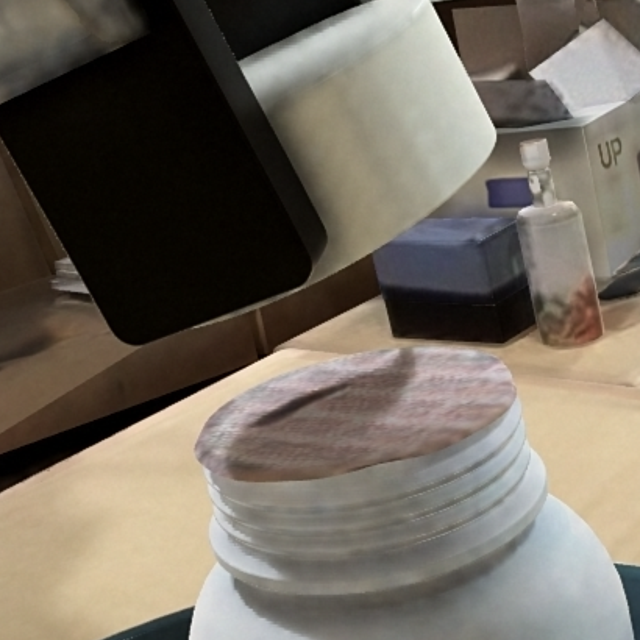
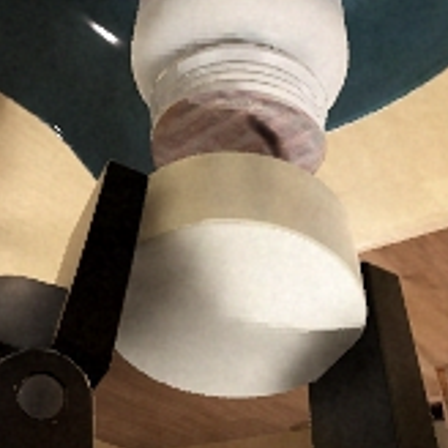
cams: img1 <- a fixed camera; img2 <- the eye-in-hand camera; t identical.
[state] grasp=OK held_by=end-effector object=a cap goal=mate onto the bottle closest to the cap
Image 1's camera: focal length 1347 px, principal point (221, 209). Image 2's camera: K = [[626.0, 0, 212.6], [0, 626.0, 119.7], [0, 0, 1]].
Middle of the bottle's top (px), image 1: (355, 405)
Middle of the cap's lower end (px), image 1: (311, 222)
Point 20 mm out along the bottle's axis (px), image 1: (317, 235)
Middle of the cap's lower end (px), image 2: (232, 246)
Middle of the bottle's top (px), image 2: (235, 154)
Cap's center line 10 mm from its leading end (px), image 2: (231, 288)
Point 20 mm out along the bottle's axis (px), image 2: (233, 239)
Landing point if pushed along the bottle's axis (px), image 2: (234, 153)
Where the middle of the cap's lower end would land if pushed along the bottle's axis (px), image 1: (352, 406)
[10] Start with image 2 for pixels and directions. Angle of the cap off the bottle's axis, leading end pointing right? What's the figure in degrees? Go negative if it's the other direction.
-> 0
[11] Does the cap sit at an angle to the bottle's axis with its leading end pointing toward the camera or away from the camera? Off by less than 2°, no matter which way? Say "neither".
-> Away
